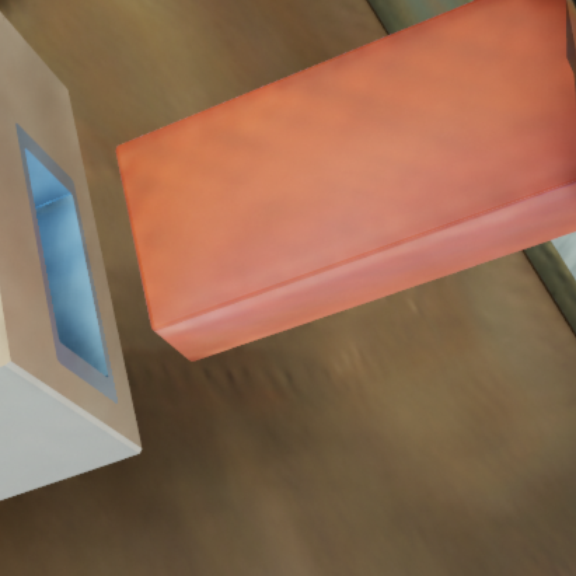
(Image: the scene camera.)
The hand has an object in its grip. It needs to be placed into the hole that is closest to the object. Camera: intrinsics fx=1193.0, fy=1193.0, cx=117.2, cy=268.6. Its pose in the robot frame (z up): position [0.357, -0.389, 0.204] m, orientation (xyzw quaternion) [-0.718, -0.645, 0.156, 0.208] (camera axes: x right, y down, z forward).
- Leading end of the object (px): (151, 254)
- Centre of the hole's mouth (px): (66, 261)
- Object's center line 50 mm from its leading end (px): (521, 115)
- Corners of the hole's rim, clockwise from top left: (24, 146), (72, 194), (109, 378), (59, 341)
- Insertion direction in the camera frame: [-0.90, 0.35, 0.28]
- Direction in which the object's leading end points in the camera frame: [-0.89, 0.33, 0.30]
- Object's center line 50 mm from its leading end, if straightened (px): (519, 111)
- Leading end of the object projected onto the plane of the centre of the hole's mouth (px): (81, 281)

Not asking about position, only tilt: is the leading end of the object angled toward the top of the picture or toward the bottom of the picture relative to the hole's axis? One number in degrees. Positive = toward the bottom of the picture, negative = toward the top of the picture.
-1

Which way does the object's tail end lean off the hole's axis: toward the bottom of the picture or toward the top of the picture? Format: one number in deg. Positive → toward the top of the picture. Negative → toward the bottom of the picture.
-1

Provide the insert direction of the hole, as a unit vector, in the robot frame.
[0.06, -0.89, -0.45]

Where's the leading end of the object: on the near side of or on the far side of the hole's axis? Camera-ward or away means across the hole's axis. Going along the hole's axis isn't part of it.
Far side

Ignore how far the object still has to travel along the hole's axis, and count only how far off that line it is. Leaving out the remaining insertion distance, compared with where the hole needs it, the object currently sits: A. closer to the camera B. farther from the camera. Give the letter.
B

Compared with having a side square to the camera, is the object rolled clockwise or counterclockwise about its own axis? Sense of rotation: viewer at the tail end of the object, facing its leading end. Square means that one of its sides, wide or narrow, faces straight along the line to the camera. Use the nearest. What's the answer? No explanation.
Clockwise

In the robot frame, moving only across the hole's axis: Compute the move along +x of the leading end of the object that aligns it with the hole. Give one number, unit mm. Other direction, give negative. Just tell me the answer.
-1.0

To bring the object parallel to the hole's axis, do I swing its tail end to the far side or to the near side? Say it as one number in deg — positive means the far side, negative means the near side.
1

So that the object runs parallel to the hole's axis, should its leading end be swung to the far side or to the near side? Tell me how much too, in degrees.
Near side, 1°

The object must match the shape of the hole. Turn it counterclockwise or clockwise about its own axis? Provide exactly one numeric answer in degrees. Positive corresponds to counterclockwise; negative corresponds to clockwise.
-1
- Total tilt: 2°
